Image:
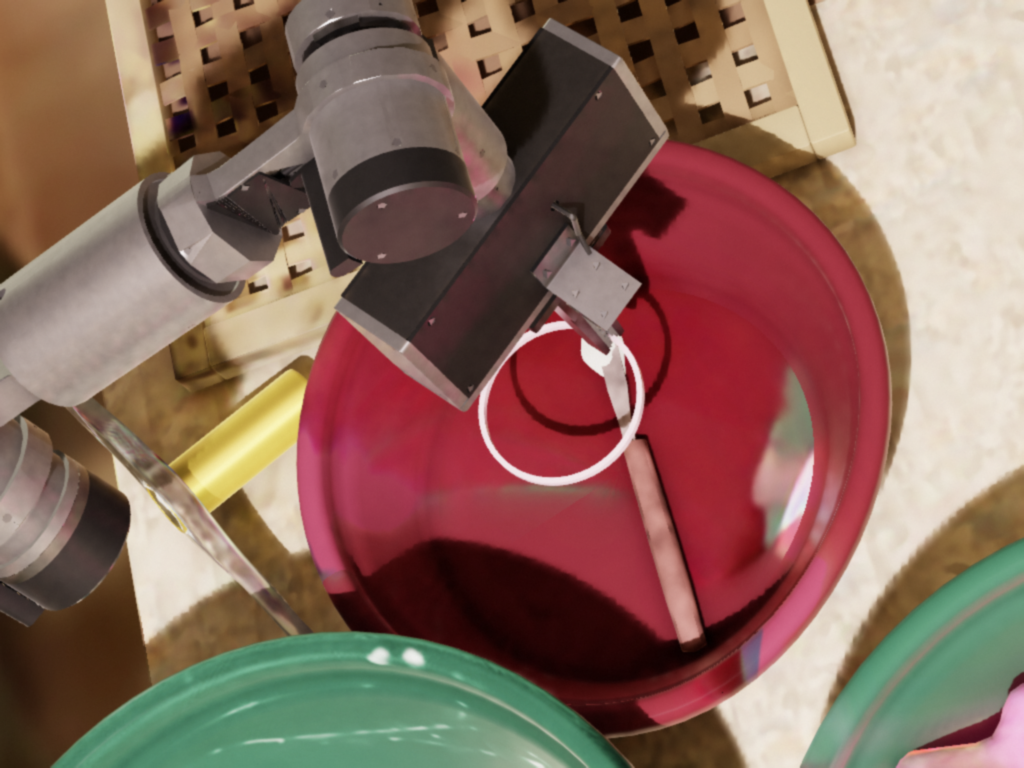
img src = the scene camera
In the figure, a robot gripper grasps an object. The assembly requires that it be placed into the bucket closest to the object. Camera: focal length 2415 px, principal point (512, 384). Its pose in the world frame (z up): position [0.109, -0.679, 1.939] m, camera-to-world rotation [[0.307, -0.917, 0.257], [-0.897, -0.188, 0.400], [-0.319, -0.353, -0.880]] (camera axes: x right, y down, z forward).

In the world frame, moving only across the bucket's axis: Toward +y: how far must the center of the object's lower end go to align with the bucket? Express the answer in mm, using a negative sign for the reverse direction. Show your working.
Move to the right ≈ 8.7 mm, along [0.32, -0.95, 0.00]
Move toward the bottom of the picture ≈ 11.6 mm, along [-0.95, -0.32, 0.00]
y: 8.7 × -0.95 + 11.6 × -0.32 = -12.0 mm
So: -12.0
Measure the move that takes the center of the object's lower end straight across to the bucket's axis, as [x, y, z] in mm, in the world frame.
[-8.2, -12.0, 0.0]
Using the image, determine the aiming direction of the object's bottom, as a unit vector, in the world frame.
[0.01, -0.01, -1.00]
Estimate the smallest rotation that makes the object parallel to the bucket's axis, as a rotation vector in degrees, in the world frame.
[1, 1, 0]
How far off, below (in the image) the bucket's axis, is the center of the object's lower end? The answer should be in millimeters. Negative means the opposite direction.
-11.6
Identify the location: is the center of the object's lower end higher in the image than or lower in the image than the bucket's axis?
higher
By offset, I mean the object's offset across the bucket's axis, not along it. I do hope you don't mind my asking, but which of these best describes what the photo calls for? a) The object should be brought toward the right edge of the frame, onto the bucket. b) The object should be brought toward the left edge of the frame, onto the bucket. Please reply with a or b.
a
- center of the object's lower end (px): (562, 403)
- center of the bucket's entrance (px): (581, 425)
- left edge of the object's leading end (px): (481, 414)
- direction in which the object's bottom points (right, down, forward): [0.33, 0.34, 0.88]
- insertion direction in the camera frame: [0.32, 0.35, 0.88]
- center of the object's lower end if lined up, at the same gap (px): (579, 423)
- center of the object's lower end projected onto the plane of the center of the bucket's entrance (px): (564, 406)
